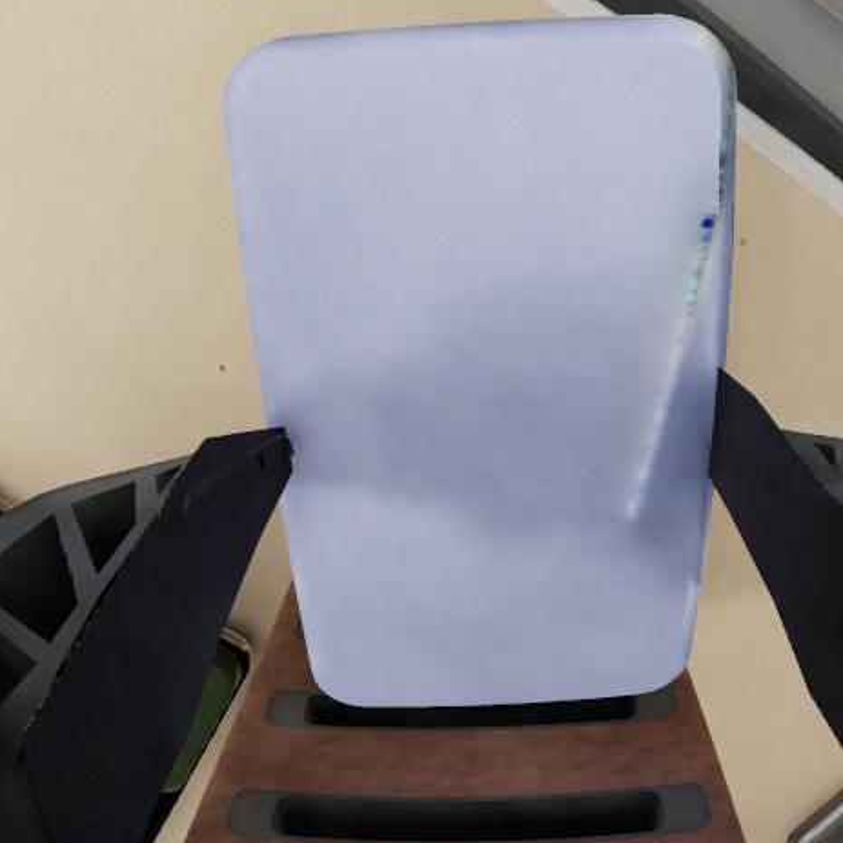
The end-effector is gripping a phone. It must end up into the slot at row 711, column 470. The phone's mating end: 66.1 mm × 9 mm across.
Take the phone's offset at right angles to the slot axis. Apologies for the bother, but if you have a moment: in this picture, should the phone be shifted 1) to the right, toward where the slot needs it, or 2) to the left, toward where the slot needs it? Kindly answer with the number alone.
2

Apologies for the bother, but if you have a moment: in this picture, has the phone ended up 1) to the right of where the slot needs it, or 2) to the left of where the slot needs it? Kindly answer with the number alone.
1

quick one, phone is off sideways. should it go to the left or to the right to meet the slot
to the left

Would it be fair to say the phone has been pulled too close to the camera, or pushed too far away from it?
pulled

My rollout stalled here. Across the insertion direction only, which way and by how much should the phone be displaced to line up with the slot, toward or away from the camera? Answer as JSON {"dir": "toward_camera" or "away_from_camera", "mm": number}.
{"dir": "away_from_camera", "mm": 12.8}

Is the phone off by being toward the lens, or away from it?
Toward the lens, 12.8 mm.

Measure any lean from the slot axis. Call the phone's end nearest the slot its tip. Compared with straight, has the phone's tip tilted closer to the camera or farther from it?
Farther from the camera.
